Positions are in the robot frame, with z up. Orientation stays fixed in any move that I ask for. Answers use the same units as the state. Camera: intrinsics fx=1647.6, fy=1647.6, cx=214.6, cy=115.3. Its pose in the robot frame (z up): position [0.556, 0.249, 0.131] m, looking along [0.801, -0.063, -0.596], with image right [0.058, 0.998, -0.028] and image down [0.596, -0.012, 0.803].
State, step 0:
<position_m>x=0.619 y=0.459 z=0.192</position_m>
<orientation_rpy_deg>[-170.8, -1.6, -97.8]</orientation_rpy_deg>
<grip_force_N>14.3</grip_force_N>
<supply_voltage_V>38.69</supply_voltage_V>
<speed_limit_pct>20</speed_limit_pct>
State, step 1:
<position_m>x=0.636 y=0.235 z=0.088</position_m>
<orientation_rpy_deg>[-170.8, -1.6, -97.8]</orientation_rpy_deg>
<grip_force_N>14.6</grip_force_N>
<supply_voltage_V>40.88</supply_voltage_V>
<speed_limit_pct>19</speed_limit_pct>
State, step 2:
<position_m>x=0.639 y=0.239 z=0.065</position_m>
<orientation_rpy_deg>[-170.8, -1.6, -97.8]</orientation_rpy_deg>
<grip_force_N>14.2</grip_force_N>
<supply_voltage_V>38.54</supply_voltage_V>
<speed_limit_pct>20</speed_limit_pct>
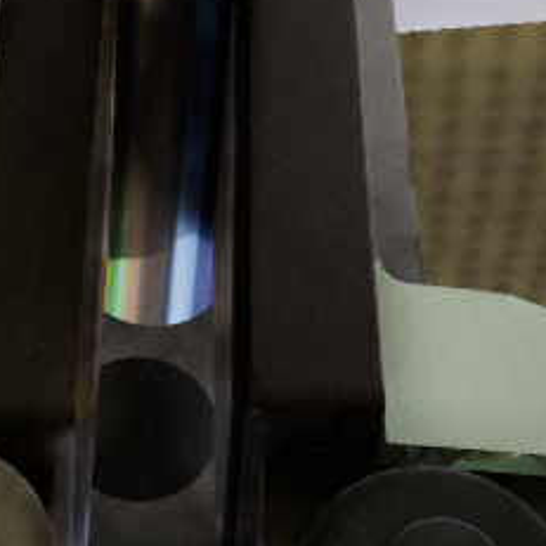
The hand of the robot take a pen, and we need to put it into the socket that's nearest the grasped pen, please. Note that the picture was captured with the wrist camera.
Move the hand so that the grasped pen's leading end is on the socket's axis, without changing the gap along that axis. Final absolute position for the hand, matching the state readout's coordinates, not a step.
x=0.639 y=0.239 z=0.069
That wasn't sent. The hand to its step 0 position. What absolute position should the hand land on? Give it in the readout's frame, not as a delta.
x=0.619 y=0.459 z=0.192
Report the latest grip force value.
14.2 N
